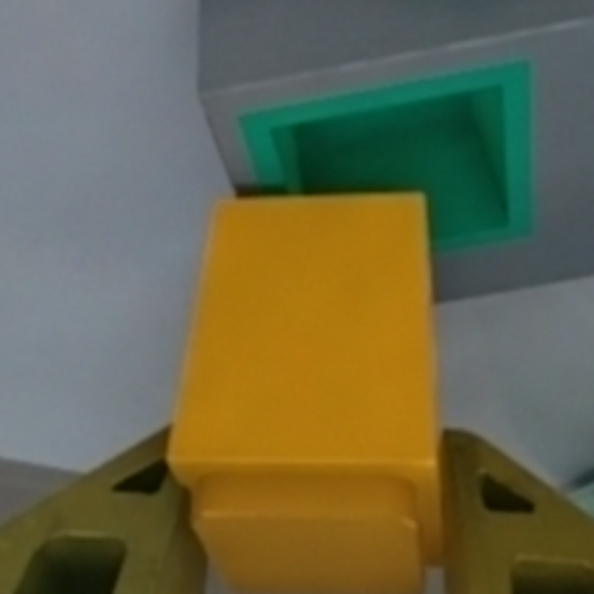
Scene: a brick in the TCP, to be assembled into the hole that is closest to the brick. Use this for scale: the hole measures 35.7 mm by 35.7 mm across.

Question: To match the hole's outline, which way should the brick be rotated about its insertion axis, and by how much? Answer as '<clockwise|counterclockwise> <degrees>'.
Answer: counterclockwise 2

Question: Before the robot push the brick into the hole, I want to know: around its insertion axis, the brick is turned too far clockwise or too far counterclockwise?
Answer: Too far clockwise

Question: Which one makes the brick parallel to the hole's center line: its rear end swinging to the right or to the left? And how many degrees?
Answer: Right, 9°

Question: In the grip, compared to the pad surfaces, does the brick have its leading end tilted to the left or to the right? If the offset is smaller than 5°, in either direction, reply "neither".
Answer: neither

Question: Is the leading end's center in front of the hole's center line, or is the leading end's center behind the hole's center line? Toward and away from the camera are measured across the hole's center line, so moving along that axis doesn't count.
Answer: Behind

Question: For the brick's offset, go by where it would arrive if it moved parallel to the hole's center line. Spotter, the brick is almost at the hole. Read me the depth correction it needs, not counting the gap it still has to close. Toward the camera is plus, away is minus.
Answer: +8.1 mm

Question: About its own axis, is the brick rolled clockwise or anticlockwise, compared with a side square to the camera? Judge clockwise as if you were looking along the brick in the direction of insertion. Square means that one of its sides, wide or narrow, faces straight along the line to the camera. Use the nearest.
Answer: Anticlockwise

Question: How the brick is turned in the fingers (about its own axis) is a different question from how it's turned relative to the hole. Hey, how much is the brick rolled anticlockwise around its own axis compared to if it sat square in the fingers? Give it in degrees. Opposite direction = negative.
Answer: 5
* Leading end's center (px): (330, 258)
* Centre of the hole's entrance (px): (398, 181)
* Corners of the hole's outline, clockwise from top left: (268, 128), (503, 83), (509, 226), (309, 263)
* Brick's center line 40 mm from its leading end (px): (315, 531)
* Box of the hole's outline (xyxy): [268, 83, 509, 263]
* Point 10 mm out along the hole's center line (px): (409, 232)
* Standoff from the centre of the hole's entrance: 6.8 mm
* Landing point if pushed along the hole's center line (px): (325, 224)
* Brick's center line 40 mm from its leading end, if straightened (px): (365, 530)
